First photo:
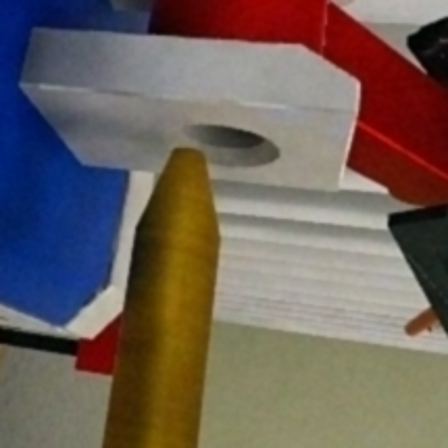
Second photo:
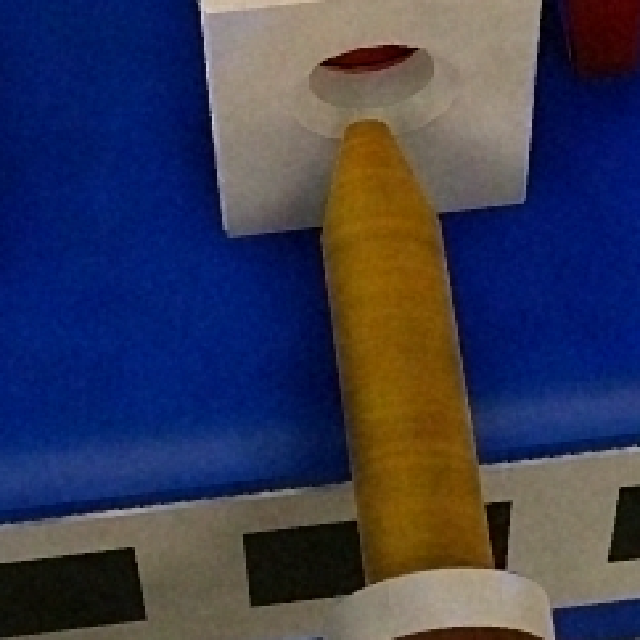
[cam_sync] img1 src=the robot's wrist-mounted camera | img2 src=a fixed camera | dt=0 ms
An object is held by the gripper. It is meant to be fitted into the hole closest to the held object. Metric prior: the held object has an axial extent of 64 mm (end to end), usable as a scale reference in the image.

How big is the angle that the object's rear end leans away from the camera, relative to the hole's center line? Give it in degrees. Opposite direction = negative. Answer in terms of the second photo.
-3

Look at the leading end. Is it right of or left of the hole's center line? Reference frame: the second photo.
left

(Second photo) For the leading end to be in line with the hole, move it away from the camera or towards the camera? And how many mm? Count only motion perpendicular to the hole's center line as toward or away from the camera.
2.9 mm towards
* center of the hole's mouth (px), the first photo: (221, 145)
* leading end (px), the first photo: (188, 153)
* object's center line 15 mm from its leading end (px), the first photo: (167, 309)
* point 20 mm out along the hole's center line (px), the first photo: (187, 355)
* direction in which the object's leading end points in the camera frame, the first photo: [0.14, -0.93, 0.33]
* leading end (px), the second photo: (366, 132)
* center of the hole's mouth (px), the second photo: (374, 90)
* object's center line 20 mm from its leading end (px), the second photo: (403, 391)
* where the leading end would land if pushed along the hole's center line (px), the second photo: (363, 114)
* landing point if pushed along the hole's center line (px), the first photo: (191, 139)
